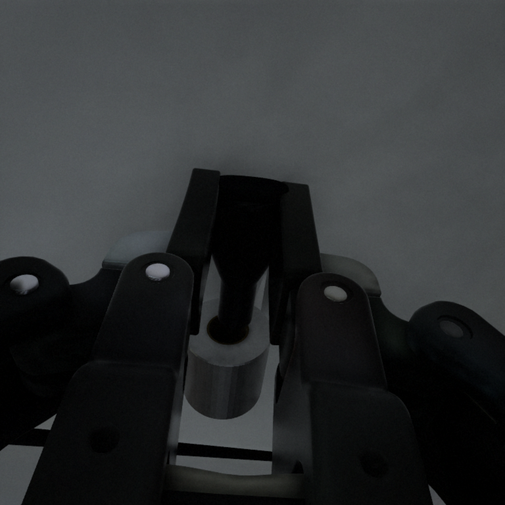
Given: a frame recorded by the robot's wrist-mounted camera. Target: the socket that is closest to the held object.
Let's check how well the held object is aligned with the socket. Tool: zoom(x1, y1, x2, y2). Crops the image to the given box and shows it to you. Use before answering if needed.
zoom(130, 220, 360, 450)
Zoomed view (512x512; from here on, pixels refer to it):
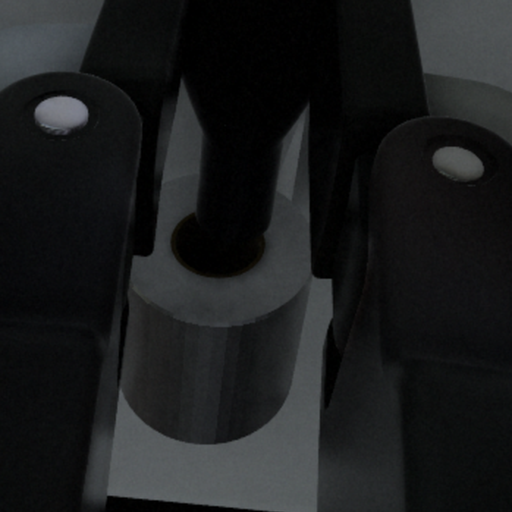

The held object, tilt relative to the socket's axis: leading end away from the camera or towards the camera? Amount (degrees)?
1 deg away

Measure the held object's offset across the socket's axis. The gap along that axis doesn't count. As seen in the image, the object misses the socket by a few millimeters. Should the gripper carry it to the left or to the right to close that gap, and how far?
To the left, 1.9 mm

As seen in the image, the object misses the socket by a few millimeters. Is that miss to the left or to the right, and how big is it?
To the right, 1.9 mm

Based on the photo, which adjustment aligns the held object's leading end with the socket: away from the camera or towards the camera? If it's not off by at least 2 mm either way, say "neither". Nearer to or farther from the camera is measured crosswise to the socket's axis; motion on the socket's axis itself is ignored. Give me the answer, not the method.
away

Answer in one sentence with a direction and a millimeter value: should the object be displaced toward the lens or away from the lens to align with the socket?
It should be displaced 5.0 mm away from the lens.
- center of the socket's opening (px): [218, 241]
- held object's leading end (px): [233, 215]
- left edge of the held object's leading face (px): [195, 211]
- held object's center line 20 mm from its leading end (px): [246, 108]
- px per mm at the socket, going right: 6.6
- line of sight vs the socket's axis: 42 deg
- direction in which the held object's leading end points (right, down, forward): [-0.11, 0.78, 0.62]
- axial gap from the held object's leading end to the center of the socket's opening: 11.3 mm
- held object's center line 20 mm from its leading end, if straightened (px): [245, 107]
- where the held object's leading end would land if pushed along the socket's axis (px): [227, 268]
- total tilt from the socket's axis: 1 deg
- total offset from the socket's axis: 5.3 mm
